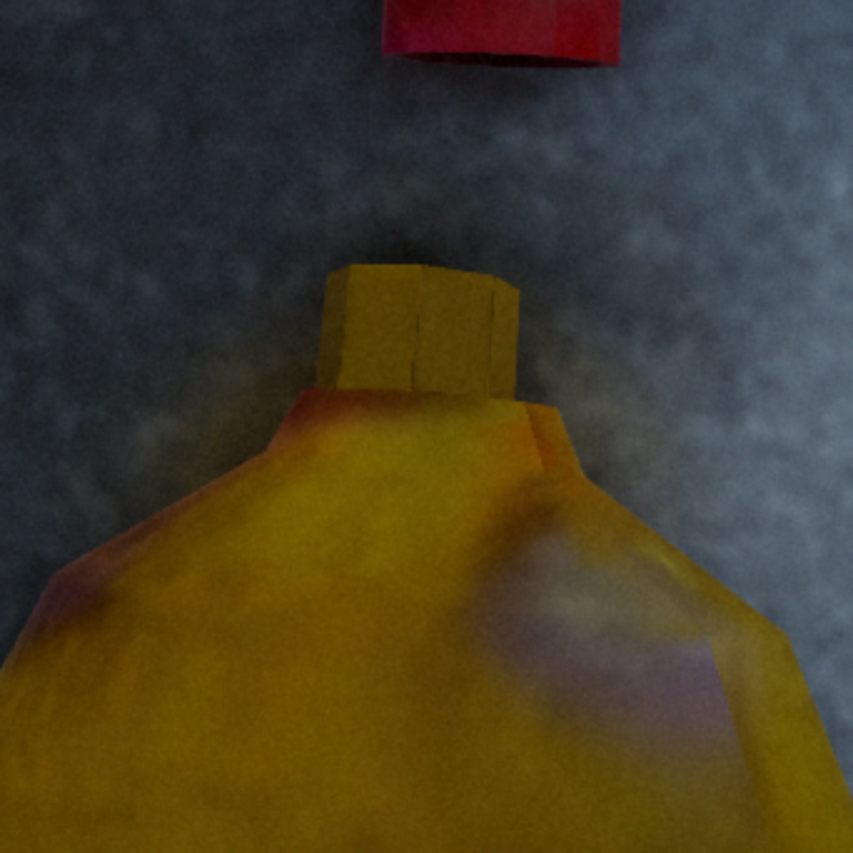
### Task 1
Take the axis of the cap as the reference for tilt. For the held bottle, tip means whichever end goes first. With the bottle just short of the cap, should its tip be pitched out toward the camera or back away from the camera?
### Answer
Out toward the camera

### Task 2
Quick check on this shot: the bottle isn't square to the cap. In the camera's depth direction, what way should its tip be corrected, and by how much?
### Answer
Toward the camera, 18°

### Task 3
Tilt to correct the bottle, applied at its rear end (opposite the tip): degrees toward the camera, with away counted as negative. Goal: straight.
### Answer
-18°

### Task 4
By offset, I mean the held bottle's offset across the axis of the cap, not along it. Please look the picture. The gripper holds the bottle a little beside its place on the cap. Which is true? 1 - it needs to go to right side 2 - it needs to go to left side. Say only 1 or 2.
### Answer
1

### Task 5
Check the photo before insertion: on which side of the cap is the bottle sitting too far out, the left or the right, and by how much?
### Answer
The left, 5.1 mm

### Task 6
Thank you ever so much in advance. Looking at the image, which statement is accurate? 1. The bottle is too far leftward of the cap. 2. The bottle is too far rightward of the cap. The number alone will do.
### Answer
1
